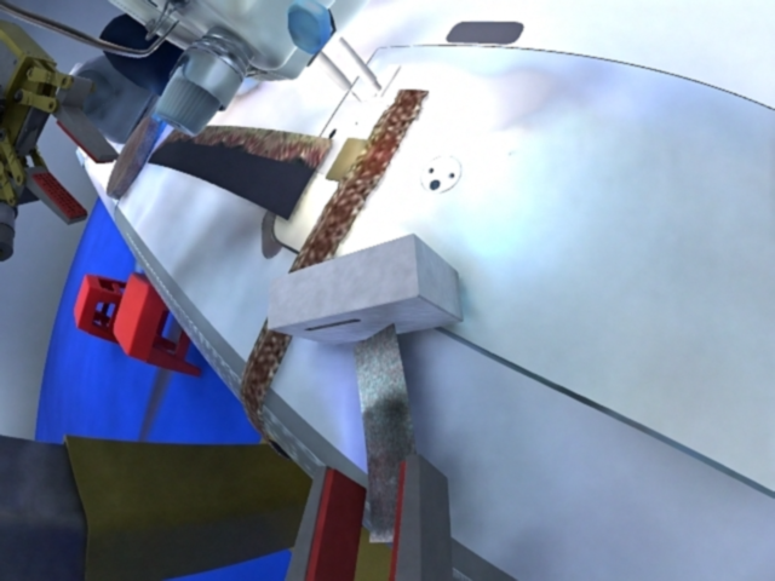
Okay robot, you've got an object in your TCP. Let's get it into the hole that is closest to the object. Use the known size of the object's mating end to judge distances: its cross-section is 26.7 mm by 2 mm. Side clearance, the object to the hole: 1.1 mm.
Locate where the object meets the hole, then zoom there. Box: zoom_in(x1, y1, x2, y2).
zoom_in(250, 250, 530, 530)
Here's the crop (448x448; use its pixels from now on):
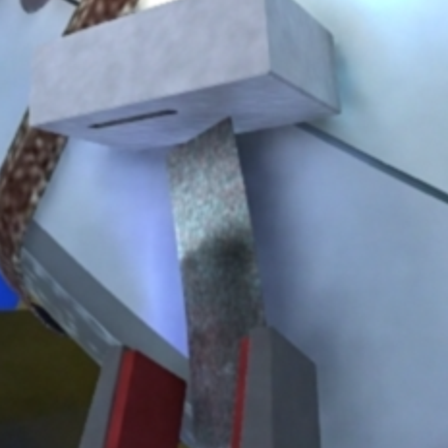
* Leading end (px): [196, 136]
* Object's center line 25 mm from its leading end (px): [205, 225]
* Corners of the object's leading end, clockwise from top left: [164, 153], [227, 116], [231, 118], [168, 154]
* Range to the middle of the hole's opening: 15.6 cm
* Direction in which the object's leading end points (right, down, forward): [-0.11, -0.83, 0.54]
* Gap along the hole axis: 4 mm
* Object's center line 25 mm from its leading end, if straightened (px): [199, 230]
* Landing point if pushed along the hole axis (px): [195, 121]
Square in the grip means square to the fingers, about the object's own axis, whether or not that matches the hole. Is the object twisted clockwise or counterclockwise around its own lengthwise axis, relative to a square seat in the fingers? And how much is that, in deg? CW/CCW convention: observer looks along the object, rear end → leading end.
Counterclockwise, 16°
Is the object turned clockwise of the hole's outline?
No.
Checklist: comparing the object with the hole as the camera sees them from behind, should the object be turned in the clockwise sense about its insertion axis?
Yes
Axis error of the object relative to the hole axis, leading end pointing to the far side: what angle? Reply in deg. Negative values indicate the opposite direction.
+14
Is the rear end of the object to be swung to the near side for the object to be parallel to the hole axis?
No
